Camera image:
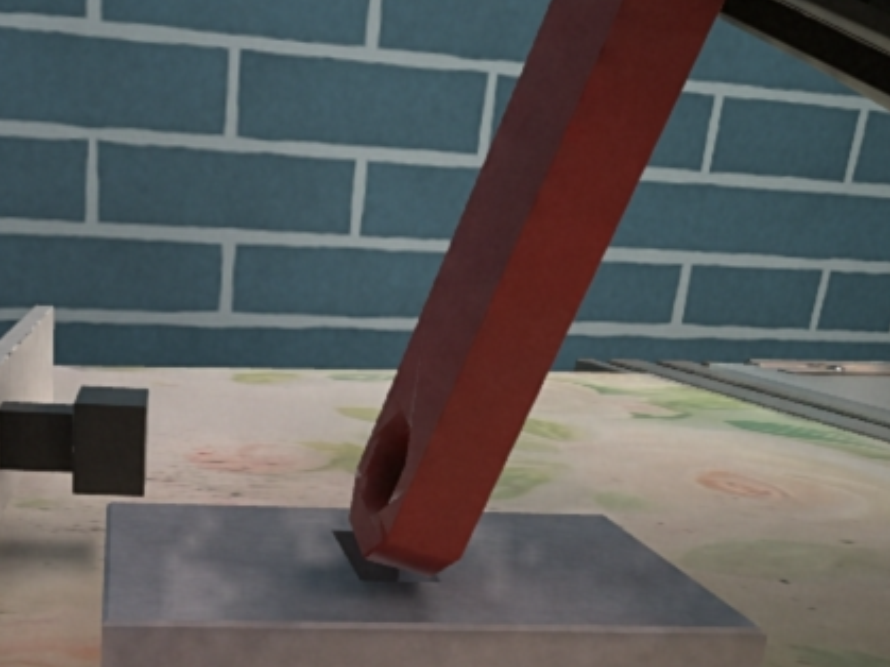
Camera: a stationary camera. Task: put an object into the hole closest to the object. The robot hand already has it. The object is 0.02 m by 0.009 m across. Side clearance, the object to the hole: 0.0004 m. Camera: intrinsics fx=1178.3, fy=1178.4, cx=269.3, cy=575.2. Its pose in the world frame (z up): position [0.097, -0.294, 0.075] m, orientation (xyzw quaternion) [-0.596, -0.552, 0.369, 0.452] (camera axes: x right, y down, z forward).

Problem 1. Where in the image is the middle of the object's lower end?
(389, 549)
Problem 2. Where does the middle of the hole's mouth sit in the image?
(382, 554)
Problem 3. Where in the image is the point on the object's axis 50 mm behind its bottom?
(575, 126)
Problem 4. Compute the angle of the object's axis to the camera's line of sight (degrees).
69°
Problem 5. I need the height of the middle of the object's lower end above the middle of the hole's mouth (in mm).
3.4 mm
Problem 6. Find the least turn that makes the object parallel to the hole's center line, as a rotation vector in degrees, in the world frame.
[15, -9, 0]
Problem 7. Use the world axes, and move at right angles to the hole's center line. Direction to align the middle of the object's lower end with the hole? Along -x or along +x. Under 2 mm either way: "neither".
-x
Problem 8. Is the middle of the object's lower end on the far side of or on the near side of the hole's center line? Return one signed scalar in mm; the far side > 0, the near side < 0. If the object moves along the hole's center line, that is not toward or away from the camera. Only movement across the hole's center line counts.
-8.5
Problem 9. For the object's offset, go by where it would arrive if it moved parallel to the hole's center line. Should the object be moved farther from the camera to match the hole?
Yes
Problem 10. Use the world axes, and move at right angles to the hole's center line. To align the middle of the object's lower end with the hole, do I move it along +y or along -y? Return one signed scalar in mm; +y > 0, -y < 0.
1.3
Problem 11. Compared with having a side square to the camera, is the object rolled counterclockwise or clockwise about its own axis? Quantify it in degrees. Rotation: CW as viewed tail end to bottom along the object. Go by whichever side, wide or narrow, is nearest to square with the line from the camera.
Counterclockwise, 21°
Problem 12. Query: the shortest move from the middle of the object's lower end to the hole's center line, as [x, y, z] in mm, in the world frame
[-8.4, 1.3, 0.0]
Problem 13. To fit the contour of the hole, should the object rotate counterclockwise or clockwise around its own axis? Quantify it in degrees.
Clockwise, 1°
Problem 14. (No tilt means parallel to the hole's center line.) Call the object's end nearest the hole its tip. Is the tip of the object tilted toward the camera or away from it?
away
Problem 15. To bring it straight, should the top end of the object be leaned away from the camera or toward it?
Lean it 5 degrees away from the camera.
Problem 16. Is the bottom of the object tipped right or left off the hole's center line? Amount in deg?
Left, 17°
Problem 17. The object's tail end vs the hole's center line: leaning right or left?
Right
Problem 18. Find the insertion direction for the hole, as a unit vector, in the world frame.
[0.00, 0.00, -1.00]
